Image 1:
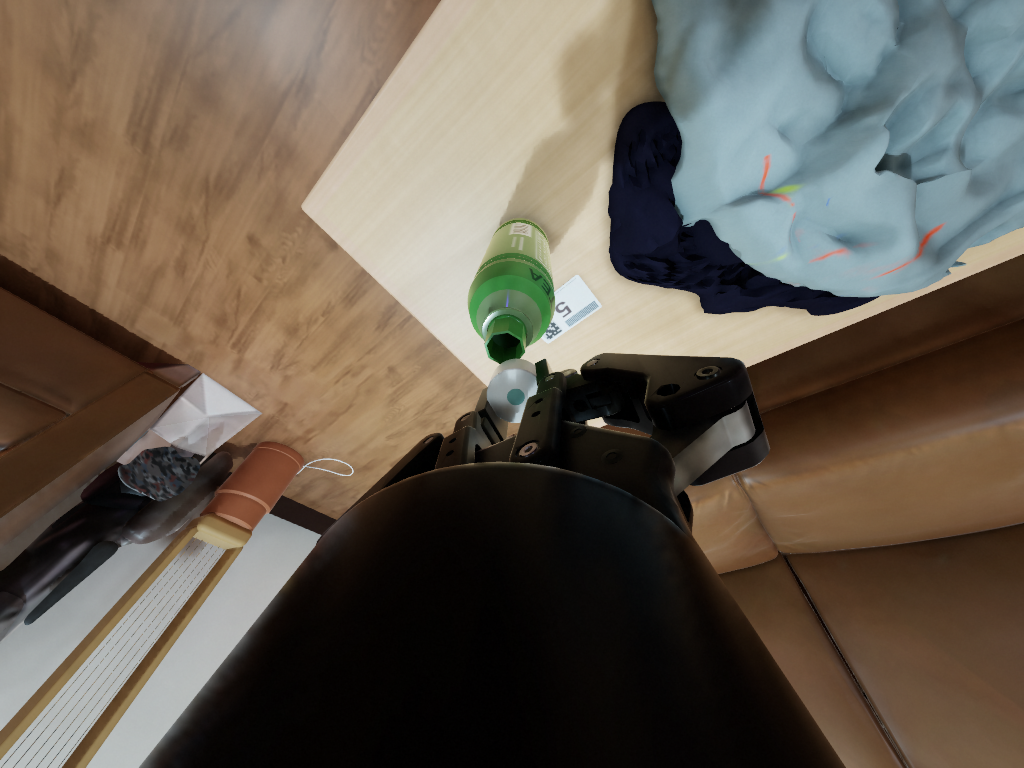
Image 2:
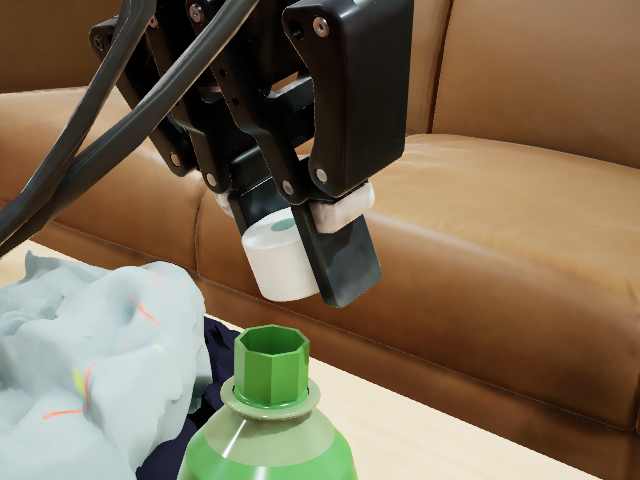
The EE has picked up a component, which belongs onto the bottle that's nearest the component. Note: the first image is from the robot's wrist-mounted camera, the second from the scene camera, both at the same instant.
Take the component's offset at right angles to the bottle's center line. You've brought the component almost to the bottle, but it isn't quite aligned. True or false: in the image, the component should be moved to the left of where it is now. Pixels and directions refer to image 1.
True
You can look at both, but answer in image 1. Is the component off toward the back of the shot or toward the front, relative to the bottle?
Toward the back
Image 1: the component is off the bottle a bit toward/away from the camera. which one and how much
away, 10.8 mm
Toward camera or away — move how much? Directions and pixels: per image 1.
10.8 mm toward the camera.
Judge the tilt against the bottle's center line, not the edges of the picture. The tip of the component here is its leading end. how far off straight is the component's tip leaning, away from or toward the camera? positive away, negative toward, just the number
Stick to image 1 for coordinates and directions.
+20°
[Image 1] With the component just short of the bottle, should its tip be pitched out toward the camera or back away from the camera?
Out toward the camera
